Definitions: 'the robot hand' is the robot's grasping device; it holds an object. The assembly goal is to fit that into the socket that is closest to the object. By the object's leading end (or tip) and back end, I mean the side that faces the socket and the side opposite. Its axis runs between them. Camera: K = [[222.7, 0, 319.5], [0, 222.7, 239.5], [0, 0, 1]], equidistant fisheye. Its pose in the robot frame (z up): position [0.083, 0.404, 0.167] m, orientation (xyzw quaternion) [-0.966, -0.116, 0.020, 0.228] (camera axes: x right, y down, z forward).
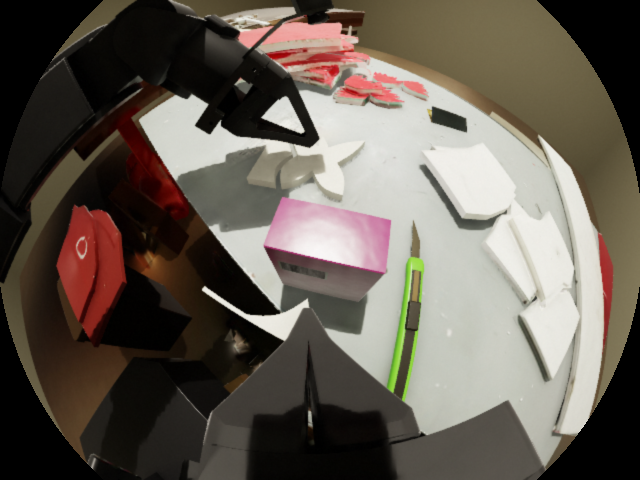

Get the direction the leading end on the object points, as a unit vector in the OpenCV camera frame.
[0.43, -0.77, 0.46]
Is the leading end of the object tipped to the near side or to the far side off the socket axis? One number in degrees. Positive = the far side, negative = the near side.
2
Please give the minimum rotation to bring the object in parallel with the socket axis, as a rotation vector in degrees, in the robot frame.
[4, 0, 12]
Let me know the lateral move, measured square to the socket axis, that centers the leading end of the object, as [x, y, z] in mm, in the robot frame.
[-6.8, 0.0, 2.8]
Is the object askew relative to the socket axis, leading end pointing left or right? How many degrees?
Right, 13°
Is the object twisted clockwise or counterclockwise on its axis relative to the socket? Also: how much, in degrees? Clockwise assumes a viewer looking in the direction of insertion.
Clockwise, 2°
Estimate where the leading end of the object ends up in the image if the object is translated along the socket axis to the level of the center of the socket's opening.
[314, 275]
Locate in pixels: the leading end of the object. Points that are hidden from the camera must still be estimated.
[307, 300]
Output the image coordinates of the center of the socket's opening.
[302, 270]
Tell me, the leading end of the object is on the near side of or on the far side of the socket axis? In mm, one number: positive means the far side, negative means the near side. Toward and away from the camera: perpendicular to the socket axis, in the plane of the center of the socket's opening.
2.1
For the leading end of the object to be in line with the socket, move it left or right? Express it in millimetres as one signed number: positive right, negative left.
-7.1
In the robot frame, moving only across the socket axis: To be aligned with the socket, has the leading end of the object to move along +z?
Yes
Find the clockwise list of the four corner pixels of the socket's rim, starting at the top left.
[279, 261], [325, 272], [324, 279], [282, 269]
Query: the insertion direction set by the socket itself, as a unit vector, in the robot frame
[0.00, 1.00, 0.00]
